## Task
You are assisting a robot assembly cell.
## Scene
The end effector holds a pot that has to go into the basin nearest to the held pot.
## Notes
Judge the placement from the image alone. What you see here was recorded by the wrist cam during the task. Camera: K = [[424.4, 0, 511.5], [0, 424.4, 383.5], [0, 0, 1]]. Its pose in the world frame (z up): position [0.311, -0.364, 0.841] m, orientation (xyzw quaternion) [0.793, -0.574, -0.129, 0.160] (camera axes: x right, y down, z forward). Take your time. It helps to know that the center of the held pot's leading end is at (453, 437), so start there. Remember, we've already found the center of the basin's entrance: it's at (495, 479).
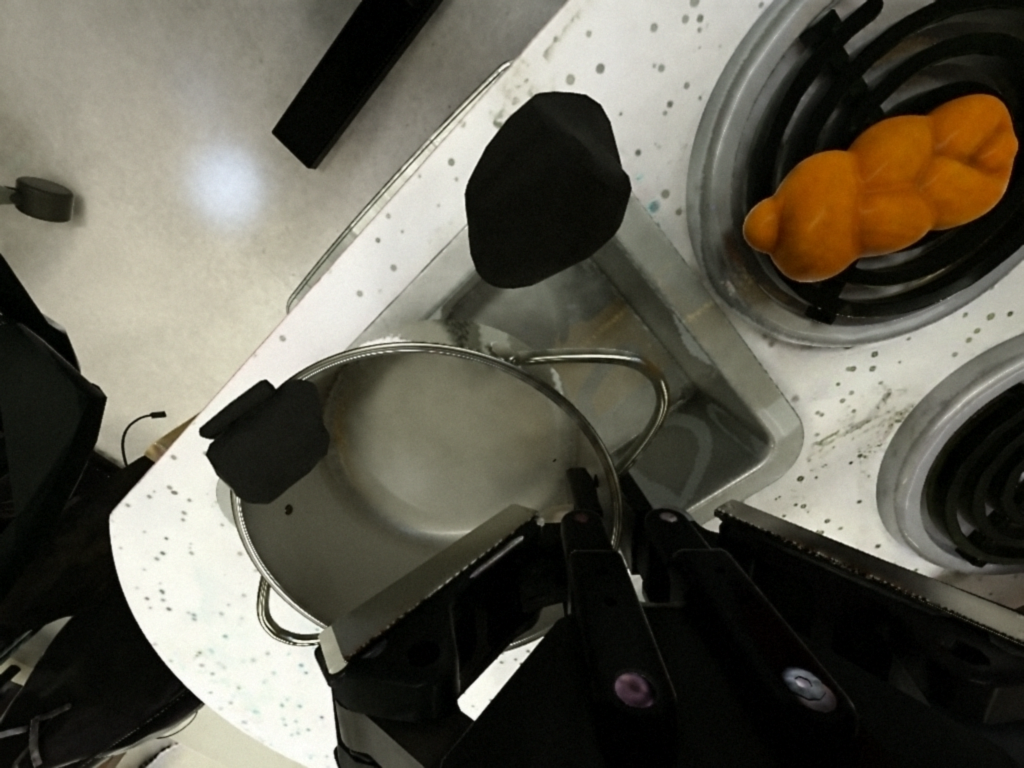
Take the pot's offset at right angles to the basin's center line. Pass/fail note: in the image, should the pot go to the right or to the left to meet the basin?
To the right
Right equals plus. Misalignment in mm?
-23.4 mm
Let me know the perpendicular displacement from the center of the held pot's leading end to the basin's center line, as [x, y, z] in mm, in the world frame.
[-18.0, -26.0, 0.0]
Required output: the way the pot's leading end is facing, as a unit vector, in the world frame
[-0.02, 0.01, -1.00]
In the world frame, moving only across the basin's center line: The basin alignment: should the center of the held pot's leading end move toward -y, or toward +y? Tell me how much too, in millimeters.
-y, 26.0 mm
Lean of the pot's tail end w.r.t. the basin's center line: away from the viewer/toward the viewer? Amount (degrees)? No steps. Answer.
toward, 1 degree
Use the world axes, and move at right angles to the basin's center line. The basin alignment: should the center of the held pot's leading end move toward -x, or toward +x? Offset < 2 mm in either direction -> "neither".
-x
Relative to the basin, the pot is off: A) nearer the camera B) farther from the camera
A
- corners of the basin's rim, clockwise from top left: (232, 504), (570, 175), (785, 451), (452, 657)
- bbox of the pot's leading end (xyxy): [342, 330, 563, 525]
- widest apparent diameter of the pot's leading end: 223 px
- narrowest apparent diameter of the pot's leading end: 193 px
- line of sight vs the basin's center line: 36 degrees
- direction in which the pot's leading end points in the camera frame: [0.01, -0.38, 0.92]
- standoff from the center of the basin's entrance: 2.9 mm
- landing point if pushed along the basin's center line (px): (454, 434)
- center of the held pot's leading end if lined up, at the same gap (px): (495, 482)
